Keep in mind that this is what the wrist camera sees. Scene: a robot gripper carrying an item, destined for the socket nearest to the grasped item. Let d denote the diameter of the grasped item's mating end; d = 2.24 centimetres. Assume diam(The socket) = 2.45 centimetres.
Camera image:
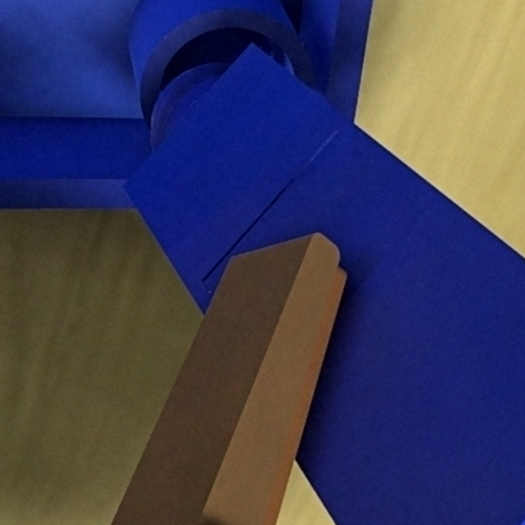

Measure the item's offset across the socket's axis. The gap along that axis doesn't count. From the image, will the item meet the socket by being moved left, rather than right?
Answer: No
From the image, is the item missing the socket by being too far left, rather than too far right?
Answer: Yes
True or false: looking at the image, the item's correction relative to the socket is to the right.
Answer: True
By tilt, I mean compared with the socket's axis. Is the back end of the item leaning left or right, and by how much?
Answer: Right, 11°
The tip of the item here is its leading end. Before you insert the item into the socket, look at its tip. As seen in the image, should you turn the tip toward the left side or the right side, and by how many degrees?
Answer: The right side, 11 degrees
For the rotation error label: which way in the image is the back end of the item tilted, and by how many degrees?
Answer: Right, 11°
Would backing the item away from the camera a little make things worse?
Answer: Yes
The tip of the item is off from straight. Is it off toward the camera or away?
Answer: away
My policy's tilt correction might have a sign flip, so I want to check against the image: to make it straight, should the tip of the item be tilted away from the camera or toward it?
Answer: The tip should be tilted toward the camera.
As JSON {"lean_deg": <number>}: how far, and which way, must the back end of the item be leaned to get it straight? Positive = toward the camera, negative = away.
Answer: {"lean_deg": -4}
